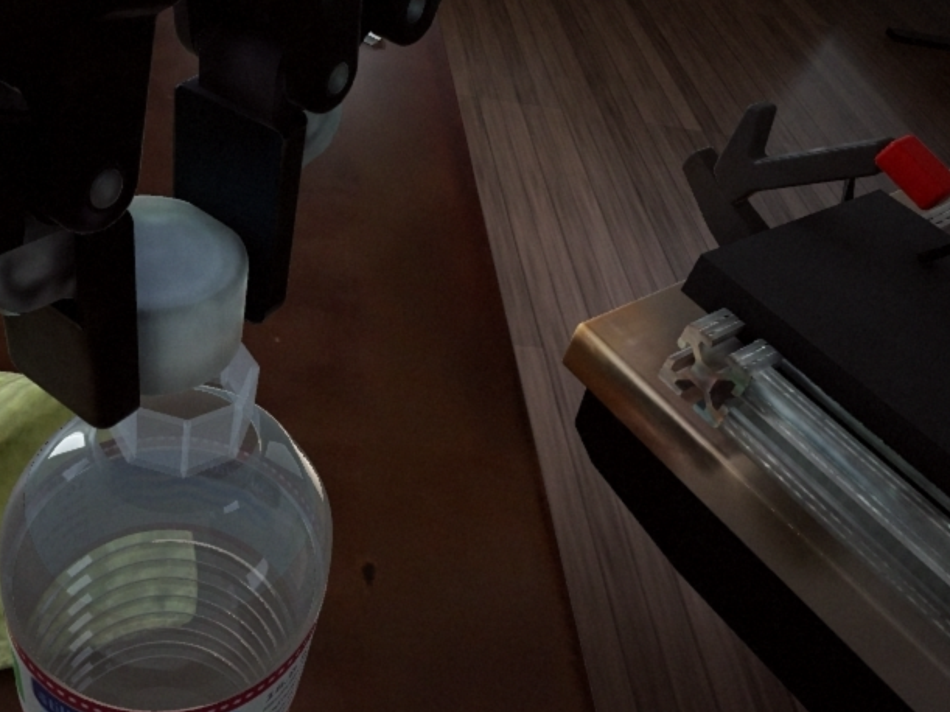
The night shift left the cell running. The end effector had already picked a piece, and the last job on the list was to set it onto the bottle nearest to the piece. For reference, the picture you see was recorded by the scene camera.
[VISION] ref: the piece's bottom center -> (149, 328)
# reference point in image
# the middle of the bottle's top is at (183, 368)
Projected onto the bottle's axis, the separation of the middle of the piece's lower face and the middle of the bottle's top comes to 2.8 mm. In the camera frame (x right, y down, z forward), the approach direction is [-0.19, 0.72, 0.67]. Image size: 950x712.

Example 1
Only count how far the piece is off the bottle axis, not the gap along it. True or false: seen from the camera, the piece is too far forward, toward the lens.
False
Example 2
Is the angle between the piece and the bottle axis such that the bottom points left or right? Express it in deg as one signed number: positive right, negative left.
0
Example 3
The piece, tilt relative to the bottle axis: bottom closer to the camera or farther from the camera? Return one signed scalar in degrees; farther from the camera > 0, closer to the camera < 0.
0
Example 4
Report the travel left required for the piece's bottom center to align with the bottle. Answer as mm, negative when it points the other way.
-5.6
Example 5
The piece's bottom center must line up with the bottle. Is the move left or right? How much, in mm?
right, 5.6 mm
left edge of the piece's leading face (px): (52, 324)
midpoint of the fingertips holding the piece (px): (160, 338)
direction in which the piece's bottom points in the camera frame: [-0.19, 0.72, 0.67]
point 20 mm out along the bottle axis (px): (189, 275)
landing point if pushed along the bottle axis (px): (149, 340)
